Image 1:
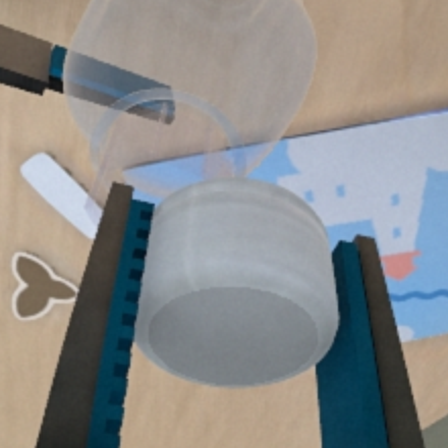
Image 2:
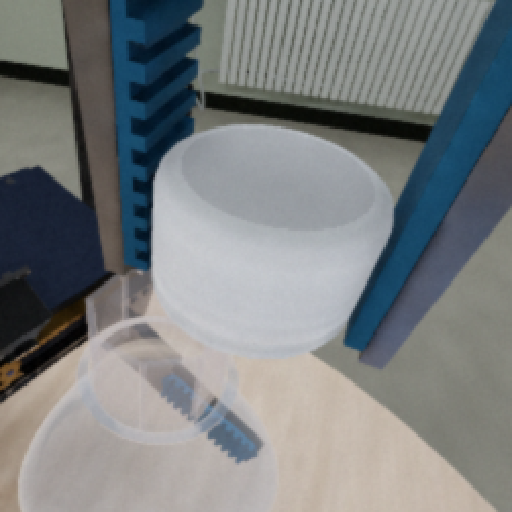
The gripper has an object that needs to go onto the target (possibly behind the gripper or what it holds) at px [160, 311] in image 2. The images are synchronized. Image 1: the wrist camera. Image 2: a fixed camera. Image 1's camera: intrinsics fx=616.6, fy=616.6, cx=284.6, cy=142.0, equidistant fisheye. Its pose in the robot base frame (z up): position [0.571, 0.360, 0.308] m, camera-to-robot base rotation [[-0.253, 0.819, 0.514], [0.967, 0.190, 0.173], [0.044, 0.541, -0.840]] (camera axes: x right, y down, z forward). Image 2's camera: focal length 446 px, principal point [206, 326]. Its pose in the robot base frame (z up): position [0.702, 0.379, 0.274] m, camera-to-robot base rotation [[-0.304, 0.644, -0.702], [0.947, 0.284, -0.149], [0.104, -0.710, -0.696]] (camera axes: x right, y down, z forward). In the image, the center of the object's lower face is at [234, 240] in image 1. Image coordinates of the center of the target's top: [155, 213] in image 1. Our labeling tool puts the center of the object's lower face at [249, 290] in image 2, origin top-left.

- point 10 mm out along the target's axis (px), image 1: [148, 249]
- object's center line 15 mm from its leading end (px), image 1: [233, 307]
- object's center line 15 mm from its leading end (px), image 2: [267, 215]
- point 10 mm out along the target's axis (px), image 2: [162, 267]
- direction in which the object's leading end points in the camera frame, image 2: [-0.10, 0.67, 0.74]
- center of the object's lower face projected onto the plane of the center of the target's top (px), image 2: [242, 322]
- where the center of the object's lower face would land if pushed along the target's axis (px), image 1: [235, 213]

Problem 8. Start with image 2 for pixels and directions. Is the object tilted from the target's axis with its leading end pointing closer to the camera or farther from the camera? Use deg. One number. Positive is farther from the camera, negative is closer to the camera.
3.4

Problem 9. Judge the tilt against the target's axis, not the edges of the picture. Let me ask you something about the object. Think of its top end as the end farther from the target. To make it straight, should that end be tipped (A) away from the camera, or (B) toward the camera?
A

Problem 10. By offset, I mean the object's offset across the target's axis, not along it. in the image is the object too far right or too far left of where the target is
too far right

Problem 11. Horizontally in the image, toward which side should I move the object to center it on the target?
The left.

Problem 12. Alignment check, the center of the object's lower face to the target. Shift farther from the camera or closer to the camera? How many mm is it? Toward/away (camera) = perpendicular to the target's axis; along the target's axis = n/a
0 mm
